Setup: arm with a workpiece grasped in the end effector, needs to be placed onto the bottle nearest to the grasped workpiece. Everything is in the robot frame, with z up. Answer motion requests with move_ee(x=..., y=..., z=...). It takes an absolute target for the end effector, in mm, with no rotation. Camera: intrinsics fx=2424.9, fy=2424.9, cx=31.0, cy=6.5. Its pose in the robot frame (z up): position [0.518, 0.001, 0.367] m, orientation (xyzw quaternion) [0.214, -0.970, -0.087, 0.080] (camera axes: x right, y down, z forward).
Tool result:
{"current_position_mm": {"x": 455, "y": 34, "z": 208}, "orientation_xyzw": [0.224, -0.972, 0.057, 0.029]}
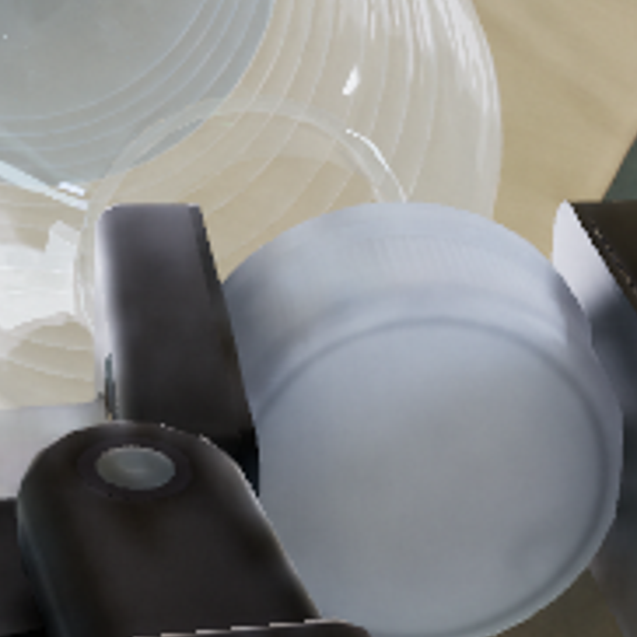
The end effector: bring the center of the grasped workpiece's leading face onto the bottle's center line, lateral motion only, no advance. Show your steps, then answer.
Now at {"x": 455, "y": 34, "z": 208}
Move by {"x": 3, "y": 2, "z": 0}
x: 455 + 3 = 458
y: 34 + 2 = 36
z: 208 + 0 = 208
Answer: move_ee(x=458, y=36, z=208)
